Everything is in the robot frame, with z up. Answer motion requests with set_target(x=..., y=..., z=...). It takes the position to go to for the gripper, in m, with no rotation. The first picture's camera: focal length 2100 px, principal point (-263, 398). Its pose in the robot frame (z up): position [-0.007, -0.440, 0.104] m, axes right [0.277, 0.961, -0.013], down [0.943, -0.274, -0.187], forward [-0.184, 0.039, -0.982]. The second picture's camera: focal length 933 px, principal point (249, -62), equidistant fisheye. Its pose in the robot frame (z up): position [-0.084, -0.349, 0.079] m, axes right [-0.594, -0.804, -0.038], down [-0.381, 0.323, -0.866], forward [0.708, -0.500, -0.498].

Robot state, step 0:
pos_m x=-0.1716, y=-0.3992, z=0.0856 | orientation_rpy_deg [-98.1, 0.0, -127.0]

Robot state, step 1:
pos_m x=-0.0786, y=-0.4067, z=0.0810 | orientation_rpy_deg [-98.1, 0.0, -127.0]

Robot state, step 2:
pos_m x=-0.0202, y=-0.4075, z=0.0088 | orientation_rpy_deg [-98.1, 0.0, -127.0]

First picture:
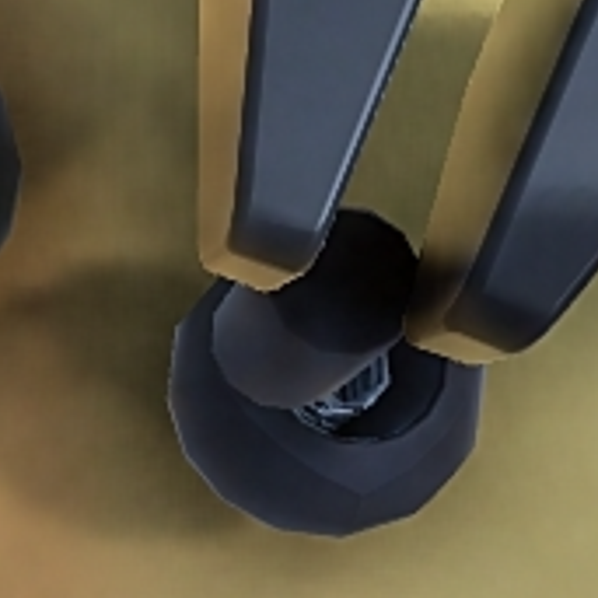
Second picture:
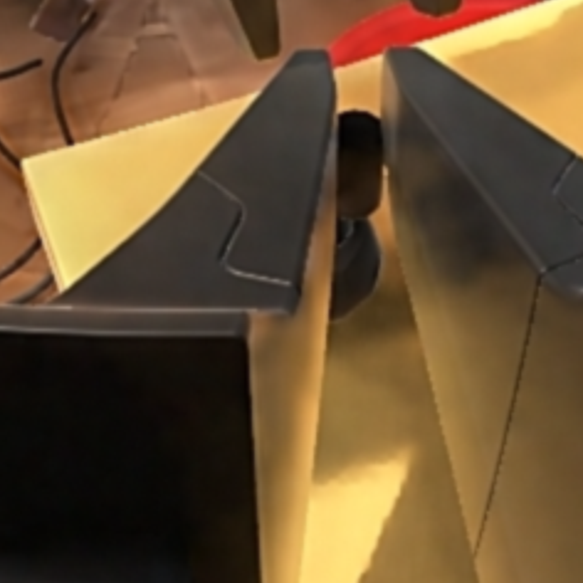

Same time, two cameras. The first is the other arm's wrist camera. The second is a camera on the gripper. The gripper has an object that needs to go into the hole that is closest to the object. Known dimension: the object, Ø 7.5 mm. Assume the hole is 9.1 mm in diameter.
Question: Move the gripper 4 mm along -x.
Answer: set_target(x=-0.0242, y=-0.4075, z=0.0088)

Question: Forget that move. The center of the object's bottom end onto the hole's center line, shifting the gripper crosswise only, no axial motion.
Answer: set_target(x=-0.0186, y=-0.4029, z=0.0088)
